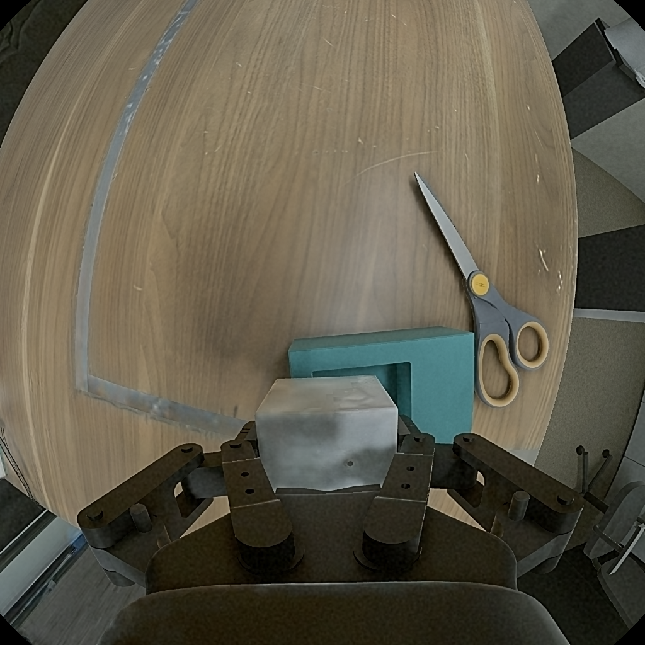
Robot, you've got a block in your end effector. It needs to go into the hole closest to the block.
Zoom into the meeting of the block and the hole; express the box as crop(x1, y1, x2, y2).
crop(130, 270, 440, 580)
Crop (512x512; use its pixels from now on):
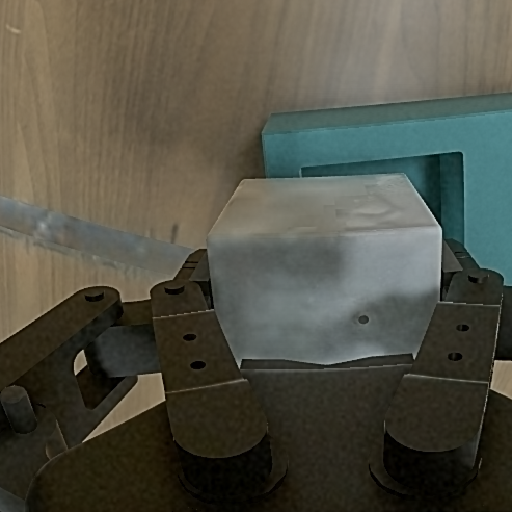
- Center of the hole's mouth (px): (387, 237)
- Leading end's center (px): (326, 252)
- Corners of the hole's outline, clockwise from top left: (298, 167), (463, 150), (463, 296), (313, 315)
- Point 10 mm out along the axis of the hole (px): (392, 248)
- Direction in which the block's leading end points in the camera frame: [0.01, -0.07, 1.00]
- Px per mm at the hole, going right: 2.8
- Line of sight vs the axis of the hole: 23.6 degrees
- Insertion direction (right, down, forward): [-0.03, -0.07, 1.00]
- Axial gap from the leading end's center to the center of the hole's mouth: 7.4 mm
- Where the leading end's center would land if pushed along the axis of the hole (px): (325, 243)
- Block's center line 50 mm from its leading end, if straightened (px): (336, 329)
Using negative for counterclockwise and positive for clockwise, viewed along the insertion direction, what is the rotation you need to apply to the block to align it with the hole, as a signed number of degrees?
-2.3°
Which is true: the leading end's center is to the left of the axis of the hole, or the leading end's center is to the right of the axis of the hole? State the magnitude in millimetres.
Left, 21.6 mm
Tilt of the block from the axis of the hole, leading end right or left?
Right
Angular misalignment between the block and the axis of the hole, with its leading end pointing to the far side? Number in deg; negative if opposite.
0.6
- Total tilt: 2.3 degrees
